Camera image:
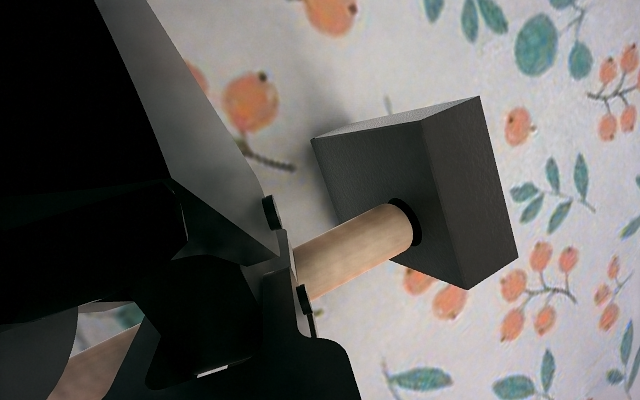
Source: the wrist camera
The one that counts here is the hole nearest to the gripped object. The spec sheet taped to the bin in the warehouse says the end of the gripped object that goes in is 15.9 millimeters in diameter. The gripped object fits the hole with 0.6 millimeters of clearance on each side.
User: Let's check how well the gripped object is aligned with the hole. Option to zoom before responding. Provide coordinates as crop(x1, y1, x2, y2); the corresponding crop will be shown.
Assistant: crop(250, 120, 440, 310)
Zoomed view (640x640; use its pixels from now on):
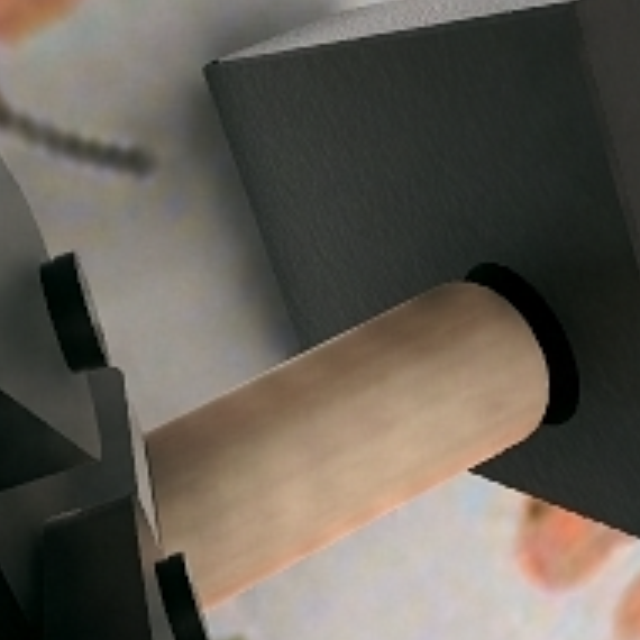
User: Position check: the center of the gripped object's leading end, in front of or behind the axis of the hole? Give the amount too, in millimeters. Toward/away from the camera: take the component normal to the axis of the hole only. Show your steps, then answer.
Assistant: Leading end at (512, 345), hole at (517, 344)
Gap along the axis ≈ 2.3 mm
Pushed straight in, it lands at (531, 335)
Its miss has a component of 17.0 px toward the viewer
Scale that way ≈ 5.3 px/mm
Offset = 17.0 / 5.3 = 3.2 mm
Final answer: In front, 3.2 mm
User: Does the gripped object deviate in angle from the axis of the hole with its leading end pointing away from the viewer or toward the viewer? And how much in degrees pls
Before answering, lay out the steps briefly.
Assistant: If it were straight, the gripped object would be seen about 61° from end-on
It's seen about 58° from end-on
Its back end leans 61 - 58 = 3° toward the viewer, so its leading end points away from the viewer
Final answer: Away, 3°
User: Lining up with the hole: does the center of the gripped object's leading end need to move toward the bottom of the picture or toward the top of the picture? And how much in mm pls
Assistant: Down, 0.2 mm
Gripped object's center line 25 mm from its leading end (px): (291, 460)
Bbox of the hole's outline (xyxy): [461, 262, 579, 425]
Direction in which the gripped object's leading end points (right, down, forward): [0.85, -0.37, 0.38]
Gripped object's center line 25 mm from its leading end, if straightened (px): (287, 463)
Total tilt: 3°
